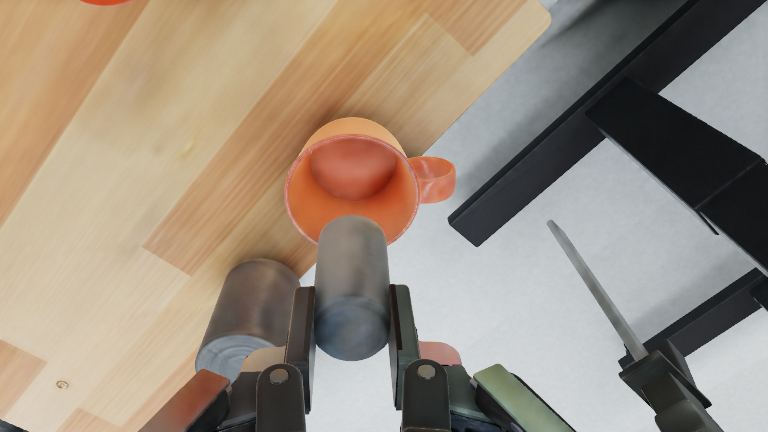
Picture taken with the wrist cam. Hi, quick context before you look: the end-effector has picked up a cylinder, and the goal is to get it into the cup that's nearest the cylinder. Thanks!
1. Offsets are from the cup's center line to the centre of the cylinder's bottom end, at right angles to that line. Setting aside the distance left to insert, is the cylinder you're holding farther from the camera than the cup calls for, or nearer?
Farther
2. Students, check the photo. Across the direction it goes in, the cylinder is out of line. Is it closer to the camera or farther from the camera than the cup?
Farther
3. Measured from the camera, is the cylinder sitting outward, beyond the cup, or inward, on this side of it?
Outward
